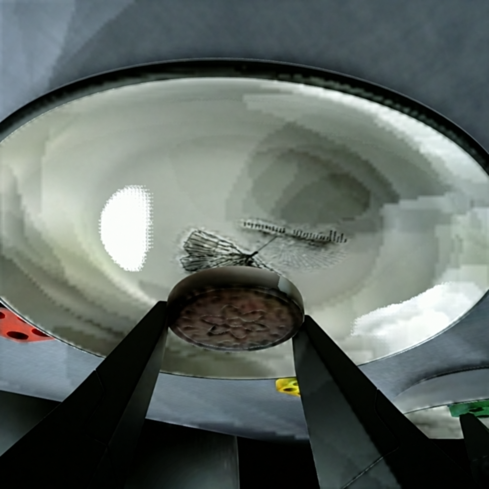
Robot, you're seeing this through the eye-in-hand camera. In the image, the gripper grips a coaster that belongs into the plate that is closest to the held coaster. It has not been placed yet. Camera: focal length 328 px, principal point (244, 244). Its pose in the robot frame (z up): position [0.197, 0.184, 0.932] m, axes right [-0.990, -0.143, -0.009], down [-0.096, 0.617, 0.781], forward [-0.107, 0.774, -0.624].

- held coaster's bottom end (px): (235, 304)
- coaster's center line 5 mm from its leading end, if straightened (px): (234, 317)
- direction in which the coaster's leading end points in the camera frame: [0.00, -0.73, 0.68]
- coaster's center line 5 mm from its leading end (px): (235, 316)

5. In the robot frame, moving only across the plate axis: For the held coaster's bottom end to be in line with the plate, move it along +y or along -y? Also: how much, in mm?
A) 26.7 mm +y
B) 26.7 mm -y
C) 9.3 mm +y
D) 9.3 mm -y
C

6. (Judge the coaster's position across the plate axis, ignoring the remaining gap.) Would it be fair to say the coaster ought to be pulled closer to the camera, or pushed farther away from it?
pushed

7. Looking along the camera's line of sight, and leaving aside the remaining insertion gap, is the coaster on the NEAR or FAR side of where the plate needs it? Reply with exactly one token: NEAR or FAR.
NEAR

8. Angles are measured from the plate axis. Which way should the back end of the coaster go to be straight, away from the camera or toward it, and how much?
Away from the camera, 4.1 degrees.

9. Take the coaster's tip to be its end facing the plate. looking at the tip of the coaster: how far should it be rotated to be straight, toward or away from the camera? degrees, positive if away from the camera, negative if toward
-4.1°

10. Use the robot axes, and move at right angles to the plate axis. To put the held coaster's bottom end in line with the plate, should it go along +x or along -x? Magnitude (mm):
-x, 1.8 mm
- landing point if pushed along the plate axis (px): (235, 297)

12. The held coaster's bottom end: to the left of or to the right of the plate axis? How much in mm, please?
left, 0.7 mm

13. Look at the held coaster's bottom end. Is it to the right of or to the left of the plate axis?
left

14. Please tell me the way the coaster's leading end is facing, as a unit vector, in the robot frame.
[0.00, 0.07, -1.00]
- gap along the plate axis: 2.9 mm

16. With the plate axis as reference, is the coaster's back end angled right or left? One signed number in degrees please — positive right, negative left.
0.5

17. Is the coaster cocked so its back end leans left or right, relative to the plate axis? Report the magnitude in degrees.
right, 0.5°

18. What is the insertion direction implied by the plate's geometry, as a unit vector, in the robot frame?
[0.00, 0.00, -1.00]
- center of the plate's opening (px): (237, 309)
